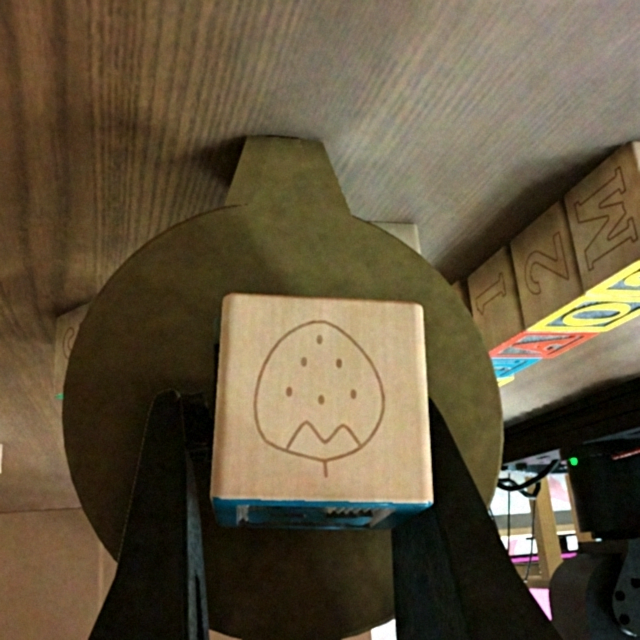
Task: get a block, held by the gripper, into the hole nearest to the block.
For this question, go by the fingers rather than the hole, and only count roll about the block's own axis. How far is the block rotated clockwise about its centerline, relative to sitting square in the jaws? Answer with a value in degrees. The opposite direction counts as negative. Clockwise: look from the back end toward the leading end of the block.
0.8
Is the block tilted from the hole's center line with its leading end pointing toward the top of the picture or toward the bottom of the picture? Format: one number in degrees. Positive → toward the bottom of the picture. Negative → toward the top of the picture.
2.9
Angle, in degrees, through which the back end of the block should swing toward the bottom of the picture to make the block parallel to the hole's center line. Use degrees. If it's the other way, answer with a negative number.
2.9
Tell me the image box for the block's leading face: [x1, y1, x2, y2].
[216, 359, 391, 530]
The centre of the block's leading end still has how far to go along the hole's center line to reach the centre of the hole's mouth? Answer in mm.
12.0 mm
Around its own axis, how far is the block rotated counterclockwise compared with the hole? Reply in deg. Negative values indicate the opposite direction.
-4.4
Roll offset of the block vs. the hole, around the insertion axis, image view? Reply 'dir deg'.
cw 4.4
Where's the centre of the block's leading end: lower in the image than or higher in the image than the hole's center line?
Lower
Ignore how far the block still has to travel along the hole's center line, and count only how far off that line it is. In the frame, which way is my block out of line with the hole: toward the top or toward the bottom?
bottom
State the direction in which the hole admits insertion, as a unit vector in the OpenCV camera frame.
[-0.25, 0.33, 0.91]
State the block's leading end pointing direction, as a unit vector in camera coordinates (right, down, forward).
[-0.11, 0.39, 0.92]
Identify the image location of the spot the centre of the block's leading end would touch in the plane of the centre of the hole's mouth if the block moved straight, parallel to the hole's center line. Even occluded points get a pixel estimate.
(292, 452)
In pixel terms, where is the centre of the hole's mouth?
(300, 399)
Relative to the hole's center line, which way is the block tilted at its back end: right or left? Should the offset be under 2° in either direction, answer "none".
Left
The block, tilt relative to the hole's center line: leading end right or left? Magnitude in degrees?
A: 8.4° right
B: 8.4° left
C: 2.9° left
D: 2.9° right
A
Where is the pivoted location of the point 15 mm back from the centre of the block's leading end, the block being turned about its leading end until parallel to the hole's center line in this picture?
(328, 425)
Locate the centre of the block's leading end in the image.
(306, 441)
